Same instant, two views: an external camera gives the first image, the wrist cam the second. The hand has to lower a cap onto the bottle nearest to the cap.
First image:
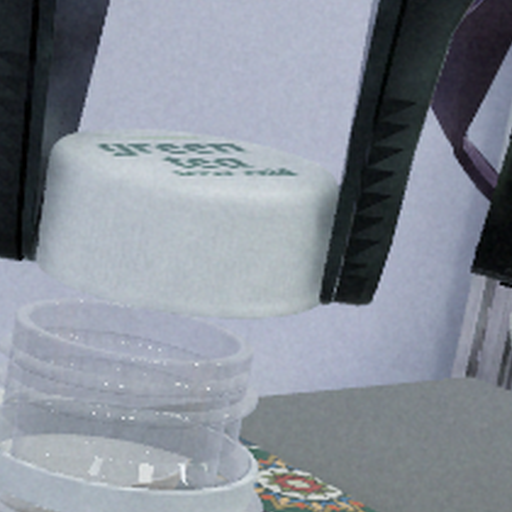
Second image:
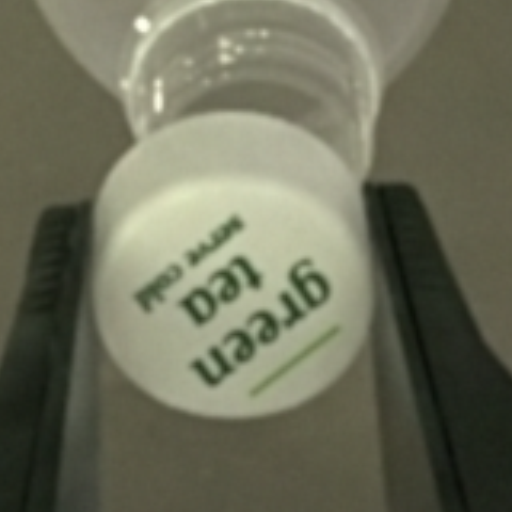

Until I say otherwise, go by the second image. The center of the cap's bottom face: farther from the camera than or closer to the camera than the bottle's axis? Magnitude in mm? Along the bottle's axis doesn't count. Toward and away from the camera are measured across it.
Farther, 5.0 mm
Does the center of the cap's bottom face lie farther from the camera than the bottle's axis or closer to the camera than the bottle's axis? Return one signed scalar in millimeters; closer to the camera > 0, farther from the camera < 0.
-5.0
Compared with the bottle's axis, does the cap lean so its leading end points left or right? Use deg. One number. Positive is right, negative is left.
-1
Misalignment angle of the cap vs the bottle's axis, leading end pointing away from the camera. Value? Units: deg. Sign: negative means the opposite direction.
4
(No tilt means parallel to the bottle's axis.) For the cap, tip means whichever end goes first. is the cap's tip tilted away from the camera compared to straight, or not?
yes
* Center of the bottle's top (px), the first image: (134, 328)
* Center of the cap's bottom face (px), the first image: (179, 274)
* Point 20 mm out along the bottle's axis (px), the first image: (166, 134)
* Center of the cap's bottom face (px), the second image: (230, 232)
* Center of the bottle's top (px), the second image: (255, 164)
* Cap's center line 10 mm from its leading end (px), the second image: (233, 289)
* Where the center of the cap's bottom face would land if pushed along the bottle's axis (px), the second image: (229, 201)
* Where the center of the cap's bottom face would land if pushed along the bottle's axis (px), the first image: (171, 324)
